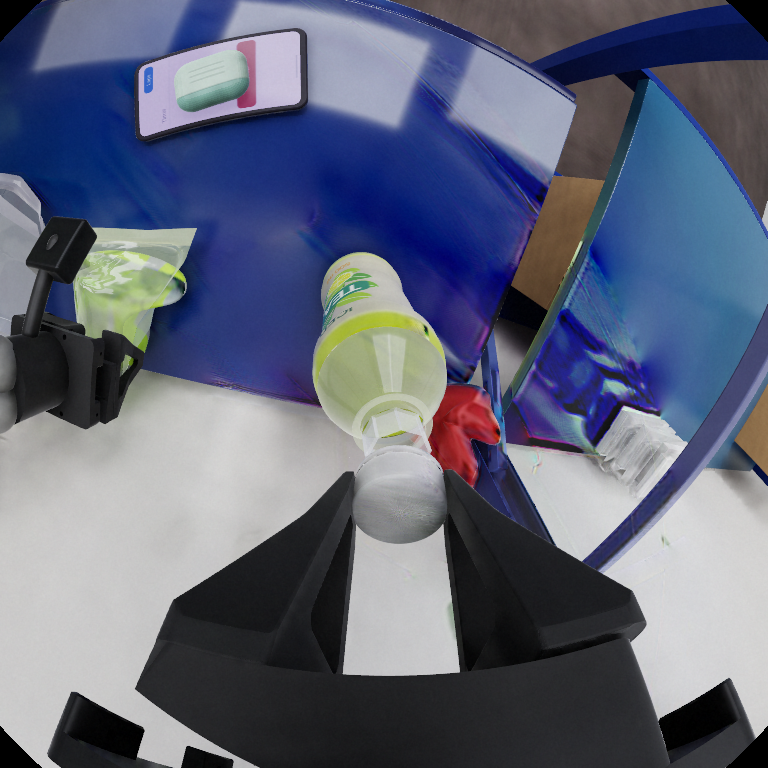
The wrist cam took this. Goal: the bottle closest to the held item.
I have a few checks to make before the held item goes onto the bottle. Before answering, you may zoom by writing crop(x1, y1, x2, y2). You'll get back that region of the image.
crop(290, 390, 440, 540)
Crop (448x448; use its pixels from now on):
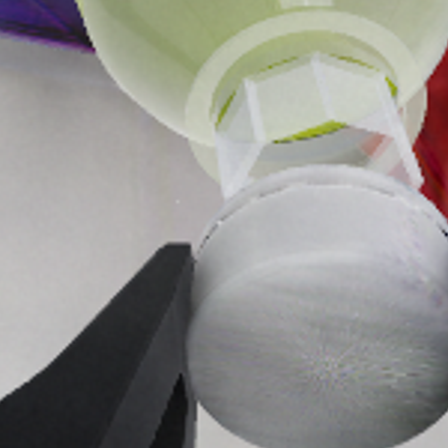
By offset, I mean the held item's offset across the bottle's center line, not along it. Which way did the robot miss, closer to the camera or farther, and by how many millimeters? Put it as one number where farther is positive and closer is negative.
+3.0 mm
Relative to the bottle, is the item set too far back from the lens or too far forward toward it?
Too far back from the lens, 3.0 mm.
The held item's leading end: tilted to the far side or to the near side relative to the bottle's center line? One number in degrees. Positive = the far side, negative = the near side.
11.5
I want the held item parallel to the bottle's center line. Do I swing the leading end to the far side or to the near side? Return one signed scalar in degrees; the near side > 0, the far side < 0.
11.5
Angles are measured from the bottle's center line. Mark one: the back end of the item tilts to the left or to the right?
left
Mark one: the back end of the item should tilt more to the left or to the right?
right
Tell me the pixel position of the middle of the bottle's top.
[326, 189]
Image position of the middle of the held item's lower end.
[327, 276]
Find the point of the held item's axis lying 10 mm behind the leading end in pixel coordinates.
[327, 332]
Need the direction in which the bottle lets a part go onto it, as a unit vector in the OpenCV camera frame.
[-0.14, -0.53, 0.84]
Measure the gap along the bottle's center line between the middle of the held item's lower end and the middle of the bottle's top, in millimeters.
11.0
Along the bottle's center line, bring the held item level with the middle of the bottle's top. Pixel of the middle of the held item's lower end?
[311, 210]
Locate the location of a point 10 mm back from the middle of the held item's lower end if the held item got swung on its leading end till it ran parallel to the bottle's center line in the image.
[343, 342]
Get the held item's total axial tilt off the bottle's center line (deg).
13.9
